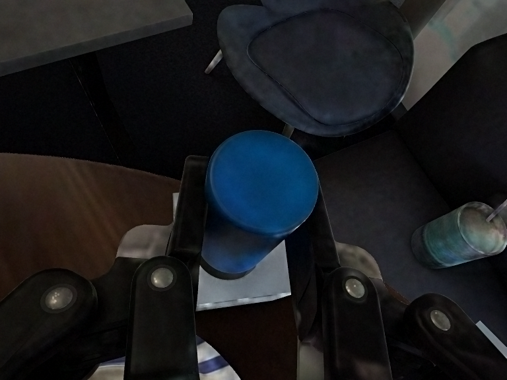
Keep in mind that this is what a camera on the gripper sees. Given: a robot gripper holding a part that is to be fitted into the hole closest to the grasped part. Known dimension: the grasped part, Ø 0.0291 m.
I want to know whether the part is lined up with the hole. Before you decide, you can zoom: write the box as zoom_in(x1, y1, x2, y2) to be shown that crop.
zoom_in(120, 150, 310, 340)
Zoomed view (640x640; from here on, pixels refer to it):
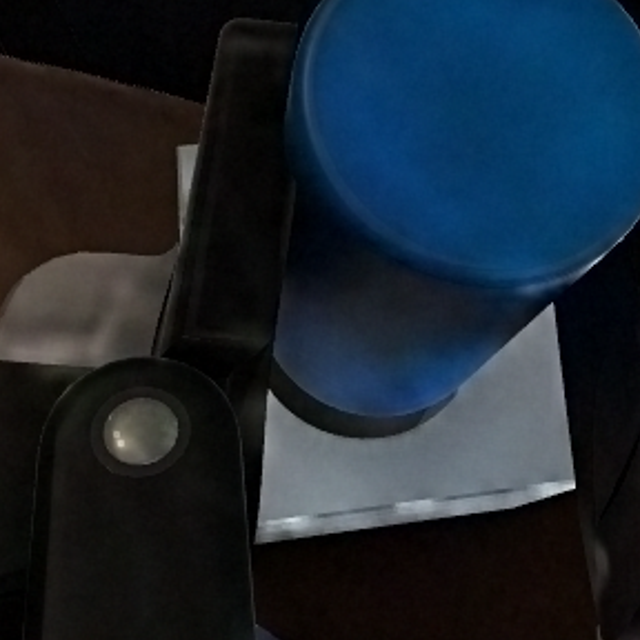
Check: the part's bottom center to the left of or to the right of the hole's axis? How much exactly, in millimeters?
1.3 mm left
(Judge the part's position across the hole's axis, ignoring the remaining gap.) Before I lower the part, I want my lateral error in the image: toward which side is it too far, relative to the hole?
The left.
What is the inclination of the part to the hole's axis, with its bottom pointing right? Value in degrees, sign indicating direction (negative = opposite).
0
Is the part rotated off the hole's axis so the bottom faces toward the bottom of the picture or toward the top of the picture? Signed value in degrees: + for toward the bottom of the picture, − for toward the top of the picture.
1
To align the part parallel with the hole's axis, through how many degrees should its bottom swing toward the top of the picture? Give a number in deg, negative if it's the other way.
1
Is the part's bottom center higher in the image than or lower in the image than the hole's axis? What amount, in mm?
2.1 mm lower
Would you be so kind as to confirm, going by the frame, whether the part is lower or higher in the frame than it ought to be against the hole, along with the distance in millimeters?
Lower, 2.1 mm
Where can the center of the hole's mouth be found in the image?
(365, 318)
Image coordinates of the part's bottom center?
(377, 295)
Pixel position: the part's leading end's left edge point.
(255, 290)
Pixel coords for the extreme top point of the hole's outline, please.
(368, 207)
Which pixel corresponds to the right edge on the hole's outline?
(479, 323)
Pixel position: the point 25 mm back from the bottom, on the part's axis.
(411, 233)
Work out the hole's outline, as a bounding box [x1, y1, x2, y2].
[246, 208, 479, 438]
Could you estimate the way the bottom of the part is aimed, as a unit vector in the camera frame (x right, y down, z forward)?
[-0.19, 0.37, 0.91]
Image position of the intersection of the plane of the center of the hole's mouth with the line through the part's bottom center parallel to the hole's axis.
(355, 333)
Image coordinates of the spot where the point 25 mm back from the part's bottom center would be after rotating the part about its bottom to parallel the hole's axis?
(412, 236)
